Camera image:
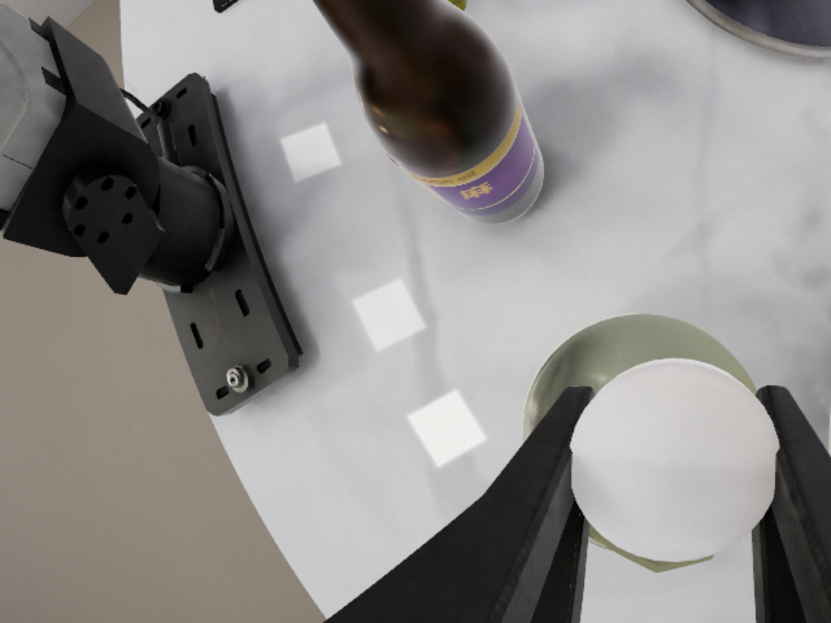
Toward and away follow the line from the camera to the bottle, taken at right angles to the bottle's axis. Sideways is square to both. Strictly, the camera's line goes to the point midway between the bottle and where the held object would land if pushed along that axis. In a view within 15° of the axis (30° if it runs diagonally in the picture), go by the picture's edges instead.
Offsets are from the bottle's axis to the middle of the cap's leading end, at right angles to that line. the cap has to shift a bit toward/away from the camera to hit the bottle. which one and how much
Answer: away, 10.8 mm
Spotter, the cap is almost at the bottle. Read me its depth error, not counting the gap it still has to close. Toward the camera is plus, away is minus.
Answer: +10.8 mm
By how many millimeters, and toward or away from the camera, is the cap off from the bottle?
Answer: 10.8 mm toward the camera.
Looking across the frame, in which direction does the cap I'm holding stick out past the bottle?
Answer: To the right.
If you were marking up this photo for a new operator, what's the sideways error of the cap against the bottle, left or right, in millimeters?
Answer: Right, 4.7 mm
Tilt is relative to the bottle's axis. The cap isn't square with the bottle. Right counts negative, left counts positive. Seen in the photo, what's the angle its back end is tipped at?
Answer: 6°
